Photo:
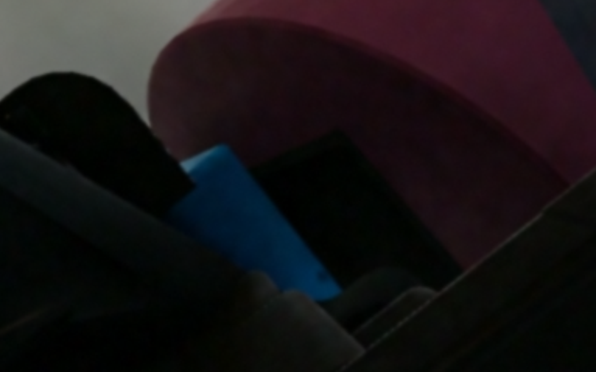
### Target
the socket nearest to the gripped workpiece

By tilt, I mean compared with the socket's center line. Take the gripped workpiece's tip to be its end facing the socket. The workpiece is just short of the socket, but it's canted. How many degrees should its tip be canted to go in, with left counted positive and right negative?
+7.0°
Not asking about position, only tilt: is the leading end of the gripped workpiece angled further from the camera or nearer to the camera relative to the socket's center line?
Nearer
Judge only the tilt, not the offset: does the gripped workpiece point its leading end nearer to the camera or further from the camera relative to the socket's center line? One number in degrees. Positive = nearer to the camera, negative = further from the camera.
7.0
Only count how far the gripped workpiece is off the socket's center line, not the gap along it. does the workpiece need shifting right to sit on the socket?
yes
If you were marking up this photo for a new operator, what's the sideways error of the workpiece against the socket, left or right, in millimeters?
Left, 18 mm
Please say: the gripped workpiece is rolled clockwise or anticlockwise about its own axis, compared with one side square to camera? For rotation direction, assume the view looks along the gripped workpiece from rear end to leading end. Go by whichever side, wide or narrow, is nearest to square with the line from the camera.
Clockwise
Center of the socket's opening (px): (352, 255)
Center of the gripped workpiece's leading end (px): (260, 240)
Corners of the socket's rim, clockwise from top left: (227, 191), (342, 143), (509, 336), (359, 333)
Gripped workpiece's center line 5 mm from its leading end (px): (245, 254)
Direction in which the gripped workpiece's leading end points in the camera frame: [0.72, -0.64, 0.27]
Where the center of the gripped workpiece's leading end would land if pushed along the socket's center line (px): (286, 210)
